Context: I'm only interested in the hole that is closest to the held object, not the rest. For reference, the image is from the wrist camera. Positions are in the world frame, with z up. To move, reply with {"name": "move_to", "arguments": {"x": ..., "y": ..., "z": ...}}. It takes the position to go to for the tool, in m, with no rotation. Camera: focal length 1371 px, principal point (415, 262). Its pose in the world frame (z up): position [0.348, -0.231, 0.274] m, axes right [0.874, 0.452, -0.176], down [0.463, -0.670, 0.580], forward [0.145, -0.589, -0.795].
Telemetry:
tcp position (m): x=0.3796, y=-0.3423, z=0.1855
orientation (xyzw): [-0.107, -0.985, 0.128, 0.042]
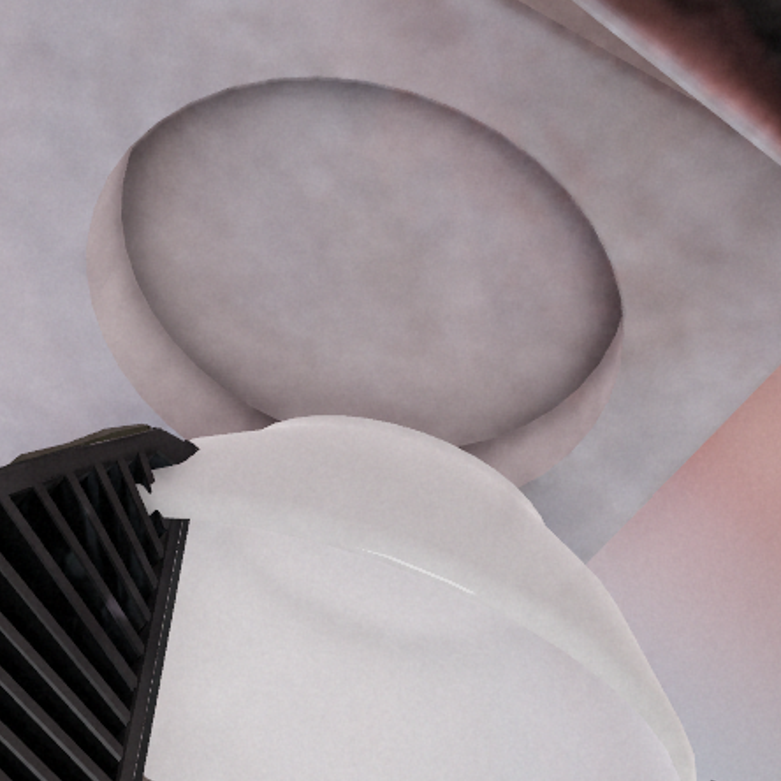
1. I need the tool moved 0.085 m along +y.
{"name": "move_to", "arguments": {"x": 0.3796, "y": -0.2573, "z": 0.1855}}
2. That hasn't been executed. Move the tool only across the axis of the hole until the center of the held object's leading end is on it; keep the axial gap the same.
{"name": "move_to", "arguments": {"x": 0.3654, "y": -0.3276, "z": 0.1855}}
